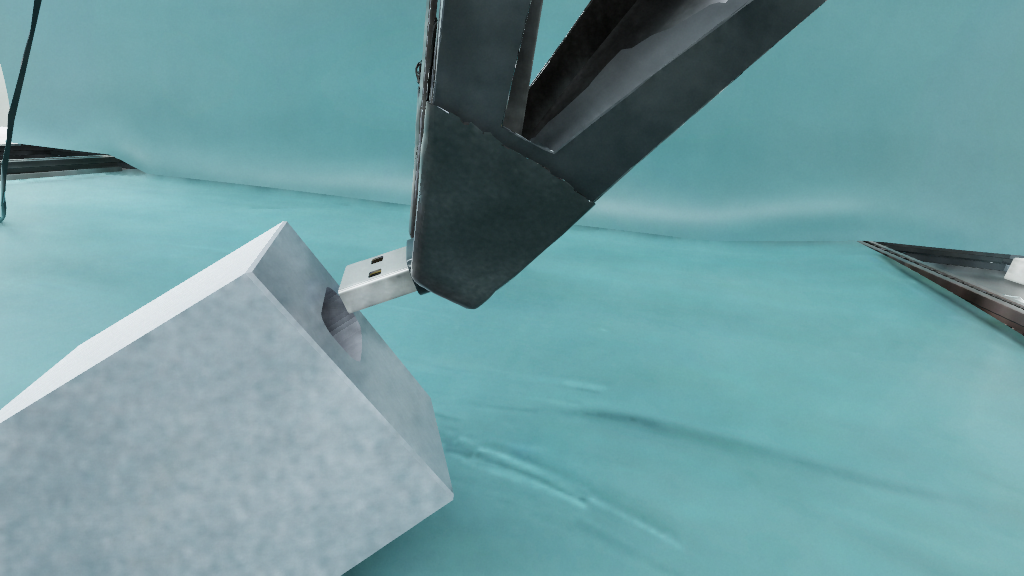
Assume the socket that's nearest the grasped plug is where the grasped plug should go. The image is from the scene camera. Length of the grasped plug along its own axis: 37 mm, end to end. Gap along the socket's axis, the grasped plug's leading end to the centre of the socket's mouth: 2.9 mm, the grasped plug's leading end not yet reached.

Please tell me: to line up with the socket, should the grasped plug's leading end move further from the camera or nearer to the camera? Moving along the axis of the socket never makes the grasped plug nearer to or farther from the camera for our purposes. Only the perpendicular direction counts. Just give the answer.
Nearer
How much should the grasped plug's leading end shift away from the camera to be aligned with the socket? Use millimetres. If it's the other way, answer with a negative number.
-4.2
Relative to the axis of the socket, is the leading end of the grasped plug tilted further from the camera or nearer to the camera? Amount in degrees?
Further, 2°
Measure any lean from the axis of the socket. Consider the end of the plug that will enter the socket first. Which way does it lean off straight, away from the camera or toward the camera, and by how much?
Away from the camera, 2°
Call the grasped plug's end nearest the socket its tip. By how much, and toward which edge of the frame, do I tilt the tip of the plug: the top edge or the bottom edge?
14° toward the bottom edge
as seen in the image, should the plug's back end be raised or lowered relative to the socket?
it should be raised.
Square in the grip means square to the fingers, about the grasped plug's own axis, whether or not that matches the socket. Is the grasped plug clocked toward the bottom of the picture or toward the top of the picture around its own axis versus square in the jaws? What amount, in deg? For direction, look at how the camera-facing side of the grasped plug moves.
Down, 1°
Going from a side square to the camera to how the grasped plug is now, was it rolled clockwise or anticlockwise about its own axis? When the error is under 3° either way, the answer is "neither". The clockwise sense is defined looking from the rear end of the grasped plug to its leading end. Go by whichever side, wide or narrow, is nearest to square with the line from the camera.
Anticlockwise
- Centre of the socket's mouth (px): (343, 322)
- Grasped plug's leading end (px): (348, 288)
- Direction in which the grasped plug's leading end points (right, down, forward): [-0.94, 0.32, -0.07]
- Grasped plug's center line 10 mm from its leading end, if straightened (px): (396, 257)
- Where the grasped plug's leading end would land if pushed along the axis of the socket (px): (333, 297)
